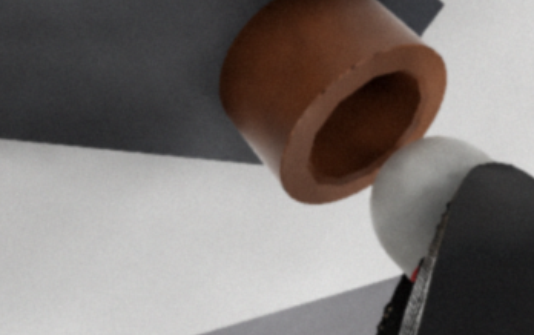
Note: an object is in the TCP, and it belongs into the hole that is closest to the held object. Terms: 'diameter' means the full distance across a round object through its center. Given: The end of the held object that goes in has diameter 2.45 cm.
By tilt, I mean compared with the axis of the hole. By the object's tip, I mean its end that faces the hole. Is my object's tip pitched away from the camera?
No.

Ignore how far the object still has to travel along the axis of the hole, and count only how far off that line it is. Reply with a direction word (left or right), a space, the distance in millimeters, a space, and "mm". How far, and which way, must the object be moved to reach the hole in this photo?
right 1 mm
